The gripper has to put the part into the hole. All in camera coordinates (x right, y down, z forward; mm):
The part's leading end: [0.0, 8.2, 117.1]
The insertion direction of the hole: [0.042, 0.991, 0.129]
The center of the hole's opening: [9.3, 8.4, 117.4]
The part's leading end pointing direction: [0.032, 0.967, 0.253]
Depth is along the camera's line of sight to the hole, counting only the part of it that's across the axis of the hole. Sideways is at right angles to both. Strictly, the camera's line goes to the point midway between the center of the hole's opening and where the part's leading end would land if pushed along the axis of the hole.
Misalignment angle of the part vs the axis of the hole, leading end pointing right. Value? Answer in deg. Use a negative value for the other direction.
-1
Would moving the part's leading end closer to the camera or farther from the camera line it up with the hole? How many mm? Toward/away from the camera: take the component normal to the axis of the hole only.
Farther, 0.5 mm
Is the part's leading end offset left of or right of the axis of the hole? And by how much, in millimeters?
Left, 9.2 mm
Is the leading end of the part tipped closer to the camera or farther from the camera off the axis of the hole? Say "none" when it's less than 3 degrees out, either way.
Farther
